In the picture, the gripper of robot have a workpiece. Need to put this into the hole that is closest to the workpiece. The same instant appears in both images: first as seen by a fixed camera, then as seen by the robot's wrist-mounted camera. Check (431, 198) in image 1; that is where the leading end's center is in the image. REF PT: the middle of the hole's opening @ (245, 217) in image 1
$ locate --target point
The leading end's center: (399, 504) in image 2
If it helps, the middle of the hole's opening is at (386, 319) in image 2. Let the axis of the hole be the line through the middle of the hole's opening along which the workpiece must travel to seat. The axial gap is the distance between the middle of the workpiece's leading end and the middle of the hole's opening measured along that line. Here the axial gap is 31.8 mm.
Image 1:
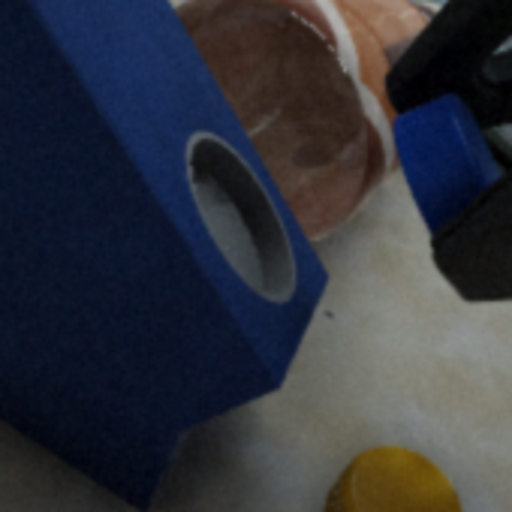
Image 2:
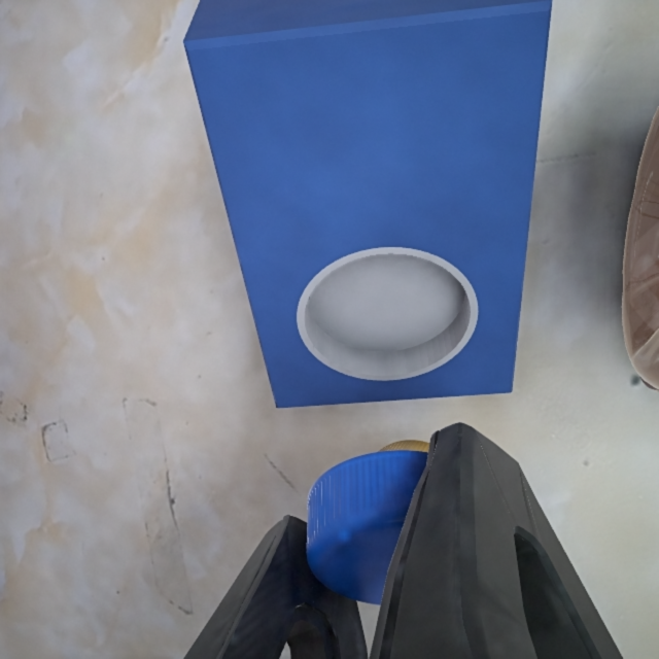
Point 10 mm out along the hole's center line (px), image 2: (389, 359)
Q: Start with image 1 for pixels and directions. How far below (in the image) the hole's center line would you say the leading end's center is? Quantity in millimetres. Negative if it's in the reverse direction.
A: 11.0
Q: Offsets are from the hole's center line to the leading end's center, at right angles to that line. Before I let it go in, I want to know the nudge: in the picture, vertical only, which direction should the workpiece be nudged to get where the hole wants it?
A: Up
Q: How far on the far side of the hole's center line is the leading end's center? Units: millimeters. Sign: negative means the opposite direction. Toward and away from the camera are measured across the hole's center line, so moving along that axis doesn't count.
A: 1.8
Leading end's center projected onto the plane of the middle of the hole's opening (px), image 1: (277, 271)
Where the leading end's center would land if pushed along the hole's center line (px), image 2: (388, 361)
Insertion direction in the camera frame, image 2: [0.01, -0.69, 0.72]
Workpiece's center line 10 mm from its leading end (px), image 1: (484, 174)
